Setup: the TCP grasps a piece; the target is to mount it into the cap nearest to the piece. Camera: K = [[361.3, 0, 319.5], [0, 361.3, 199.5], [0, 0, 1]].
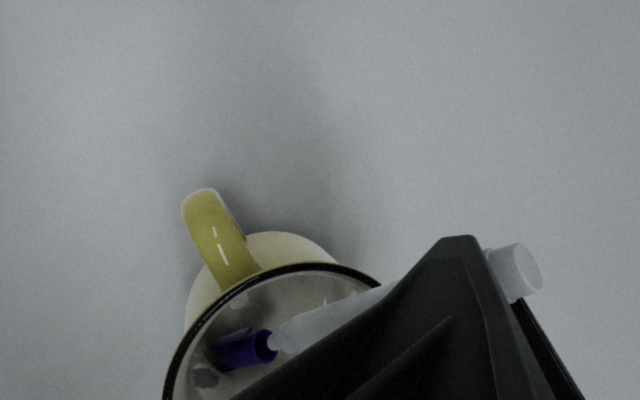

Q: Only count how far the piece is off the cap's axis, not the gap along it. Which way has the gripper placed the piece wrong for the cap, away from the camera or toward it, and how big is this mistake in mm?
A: Toward the camera, 4.3 mm.
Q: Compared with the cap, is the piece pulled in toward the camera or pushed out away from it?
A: Pulled in
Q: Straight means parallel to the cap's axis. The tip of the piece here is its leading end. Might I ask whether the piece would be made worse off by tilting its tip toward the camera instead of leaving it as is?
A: No
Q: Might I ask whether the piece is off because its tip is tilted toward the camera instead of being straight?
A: No
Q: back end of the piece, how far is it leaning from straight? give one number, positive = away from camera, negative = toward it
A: -4.6°
